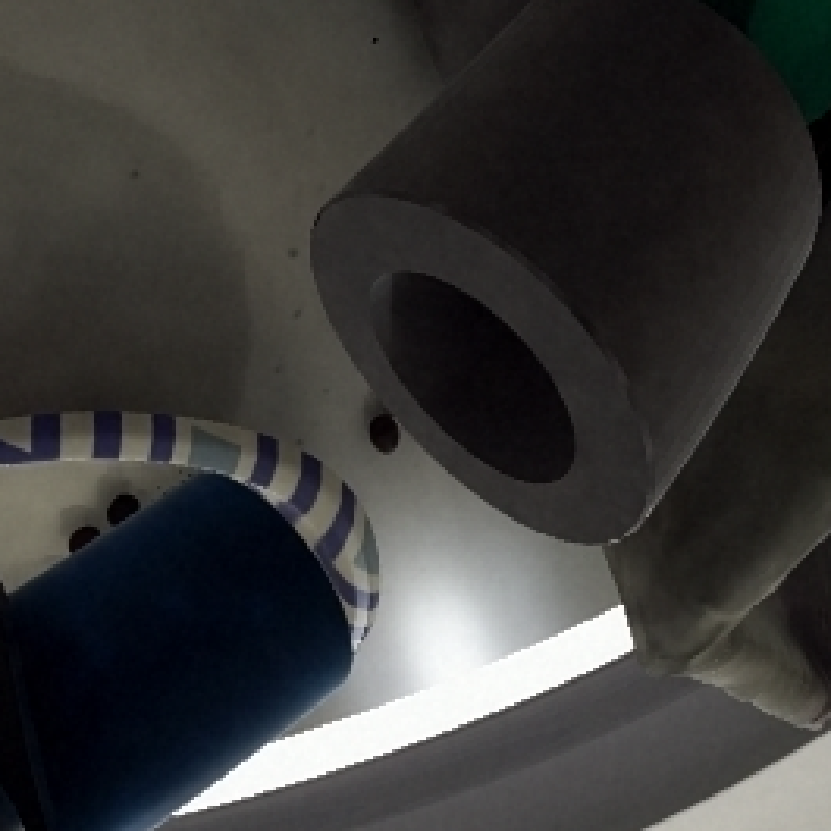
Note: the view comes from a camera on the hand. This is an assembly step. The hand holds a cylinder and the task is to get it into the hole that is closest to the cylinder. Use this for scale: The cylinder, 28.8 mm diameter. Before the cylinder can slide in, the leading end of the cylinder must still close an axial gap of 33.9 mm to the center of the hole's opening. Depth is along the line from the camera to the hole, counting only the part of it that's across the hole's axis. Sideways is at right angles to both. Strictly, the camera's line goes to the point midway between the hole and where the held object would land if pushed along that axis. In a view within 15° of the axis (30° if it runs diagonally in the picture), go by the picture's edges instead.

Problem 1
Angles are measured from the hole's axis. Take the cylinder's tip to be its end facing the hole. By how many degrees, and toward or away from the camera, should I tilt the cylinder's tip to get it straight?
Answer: 15 degrees, toward the camera.
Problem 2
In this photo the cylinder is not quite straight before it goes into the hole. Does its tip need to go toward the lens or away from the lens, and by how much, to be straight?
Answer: Toward the lens, 15°
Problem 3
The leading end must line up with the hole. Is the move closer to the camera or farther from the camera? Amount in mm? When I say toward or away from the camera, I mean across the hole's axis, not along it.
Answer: 0.3 mm farther
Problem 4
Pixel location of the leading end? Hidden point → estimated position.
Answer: [265, 581]
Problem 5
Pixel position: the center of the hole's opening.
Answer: [468, 381]
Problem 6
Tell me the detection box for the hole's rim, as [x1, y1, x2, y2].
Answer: [369, 271, 575, 483]
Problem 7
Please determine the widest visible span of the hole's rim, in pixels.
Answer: 271
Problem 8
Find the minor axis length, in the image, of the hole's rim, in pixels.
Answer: 120
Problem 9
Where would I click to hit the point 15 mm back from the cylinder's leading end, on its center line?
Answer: [156, 660]
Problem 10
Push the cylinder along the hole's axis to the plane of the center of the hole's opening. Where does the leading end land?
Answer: [466, 377]
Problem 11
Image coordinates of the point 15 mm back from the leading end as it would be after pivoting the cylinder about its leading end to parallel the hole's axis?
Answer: [161, 673]
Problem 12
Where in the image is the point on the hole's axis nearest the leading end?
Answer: [267, 584]
